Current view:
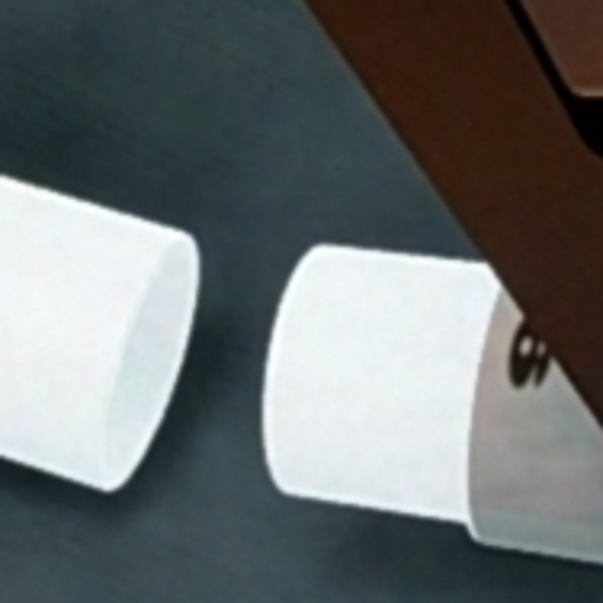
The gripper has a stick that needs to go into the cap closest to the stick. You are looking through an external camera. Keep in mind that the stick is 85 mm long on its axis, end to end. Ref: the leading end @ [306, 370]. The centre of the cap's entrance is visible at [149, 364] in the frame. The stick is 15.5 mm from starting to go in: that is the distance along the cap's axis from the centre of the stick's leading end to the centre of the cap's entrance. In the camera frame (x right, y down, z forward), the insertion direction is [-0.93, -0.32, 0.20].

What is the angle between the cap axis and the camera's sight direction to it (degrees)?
76.4
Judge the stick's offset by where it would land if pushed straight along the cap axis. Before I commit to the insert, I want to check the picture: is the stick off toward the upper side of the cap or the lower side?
It's off toward the upper side in the picture.
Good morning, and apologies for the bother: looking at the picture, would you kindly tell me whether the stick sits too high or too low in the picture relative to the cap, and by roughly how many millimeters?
Too high, by 4 mm
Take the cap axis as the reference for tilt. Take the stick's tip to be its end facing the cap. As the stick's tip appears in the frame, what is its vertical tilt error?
Tip tilted down
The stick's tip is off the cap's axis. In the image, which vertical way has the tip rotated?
Down
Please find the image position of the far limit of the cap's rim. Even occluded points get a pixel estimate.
[175, 371]
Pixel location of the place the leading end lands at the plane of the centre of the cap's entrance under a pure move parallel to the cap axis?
[130, 314]
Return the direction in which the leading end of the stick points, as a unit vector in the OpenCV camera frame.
[-0.92, -0.16, 0.36]
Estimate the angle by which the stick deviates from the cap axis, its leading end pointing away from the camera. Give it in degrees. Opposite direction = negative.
8.6
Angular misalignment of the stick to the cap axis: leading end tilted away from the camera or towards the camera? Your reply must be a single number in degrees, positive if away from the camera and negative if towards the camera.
8.6
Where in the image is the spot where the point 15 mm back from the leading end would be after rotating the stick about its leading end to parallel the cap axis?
[483, 426]
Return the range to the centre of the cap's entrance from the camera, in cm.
19.5 cm
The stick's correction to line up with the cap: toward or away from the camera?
Away
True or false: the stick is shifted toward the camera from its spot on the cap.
True
